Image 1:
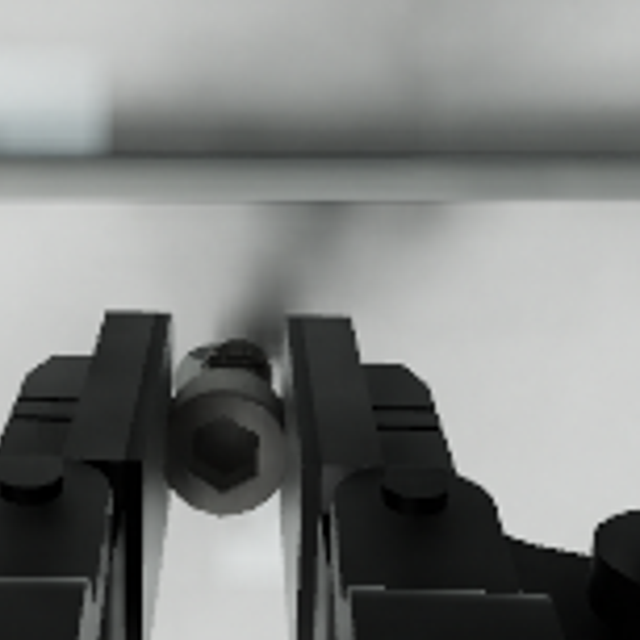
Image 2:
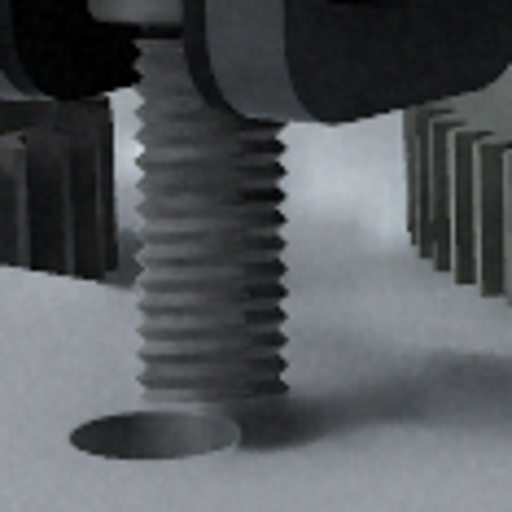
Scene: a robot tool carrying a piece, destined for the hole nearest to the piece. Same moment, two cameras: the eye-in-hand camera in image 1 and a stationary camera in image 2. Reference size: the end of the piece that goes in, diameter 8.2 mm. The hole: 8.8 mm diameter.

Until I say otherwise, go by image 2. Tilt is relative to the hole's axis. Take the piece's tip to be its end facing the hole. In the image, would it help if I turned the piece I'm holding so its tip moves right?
Yes
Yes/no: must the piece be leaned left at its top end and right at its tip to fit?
yes
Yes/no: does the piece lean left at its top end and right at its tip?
no
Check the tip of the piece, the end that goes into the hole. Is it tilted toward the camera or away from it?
Toward the camera
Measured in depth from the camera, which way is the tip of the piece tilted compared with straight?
Toward the camera
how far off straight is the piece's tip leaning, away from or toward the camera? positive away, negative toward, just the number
-12.8°
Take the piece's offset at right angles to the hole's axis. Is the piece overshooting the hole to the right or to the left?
right
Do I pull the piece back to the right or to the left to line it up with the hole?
left
